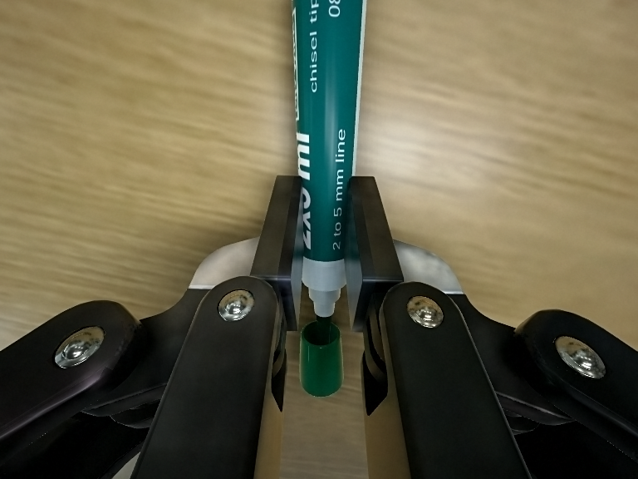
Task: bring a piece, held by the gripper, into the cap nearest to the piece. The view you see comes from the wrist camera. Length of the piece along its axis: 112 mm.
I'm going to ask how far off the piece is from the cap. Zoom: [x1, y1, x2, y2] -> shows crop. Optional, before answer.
[250, 230, 390, 370]
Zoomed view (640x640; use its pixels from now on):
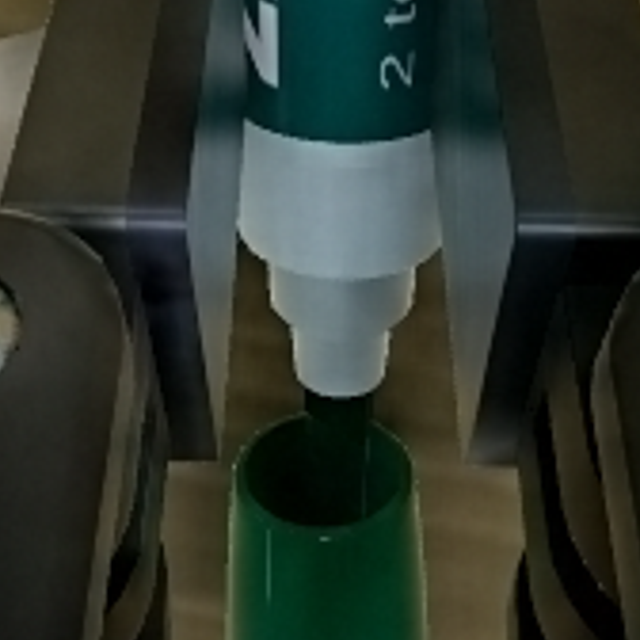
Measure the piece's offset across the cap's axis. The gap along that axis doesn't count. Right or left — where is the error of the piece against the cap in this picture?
Right
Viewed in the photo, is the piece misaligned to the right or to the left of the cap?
Right
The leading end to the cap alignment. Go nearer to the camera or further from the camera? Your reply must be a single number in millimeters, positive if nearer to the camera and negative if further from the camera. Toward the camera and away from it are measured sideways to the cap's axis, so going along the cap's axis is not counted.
-1.8
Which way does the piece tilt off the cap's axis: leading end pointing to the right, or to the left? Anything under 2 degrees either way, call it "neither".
neither
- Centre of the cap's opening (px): [323, 467]
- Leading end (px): [350, 430]
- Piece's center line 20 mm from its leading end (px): [355, 217]
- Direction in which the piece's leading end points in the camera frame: [-0.01, 0.94, 0.35]
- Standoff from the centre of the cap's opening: 5.3 mm
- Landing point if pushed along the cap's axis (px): [351, 482]
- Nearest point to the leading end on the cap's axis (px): [322, 416]
